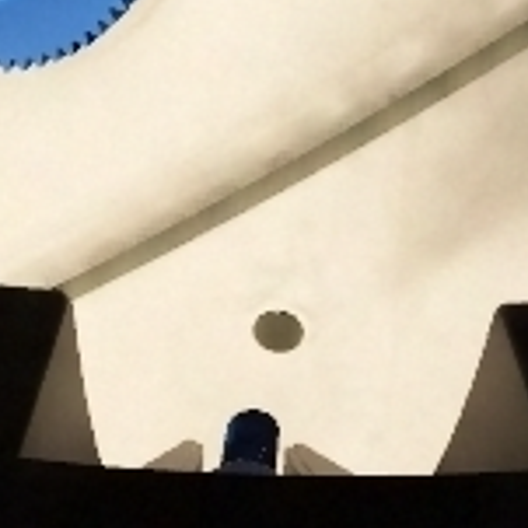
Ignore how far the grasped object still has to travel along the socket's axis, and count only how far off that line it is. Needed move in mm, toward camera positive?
1.7 mm
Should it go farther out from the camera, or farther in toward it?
Farther in toward the camera, 1.7 mm.
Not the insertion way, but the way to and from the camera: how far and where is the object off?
1.7 mm too far from the camera
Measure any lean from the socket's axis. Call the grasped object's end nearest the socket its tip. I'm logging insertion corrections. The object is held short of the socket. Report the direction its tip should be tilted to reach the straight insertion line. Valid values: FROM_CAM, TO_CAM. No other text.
TO_CAM
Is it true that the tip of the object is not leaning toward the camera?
Yes
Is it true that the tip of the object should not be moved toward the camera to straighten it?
No
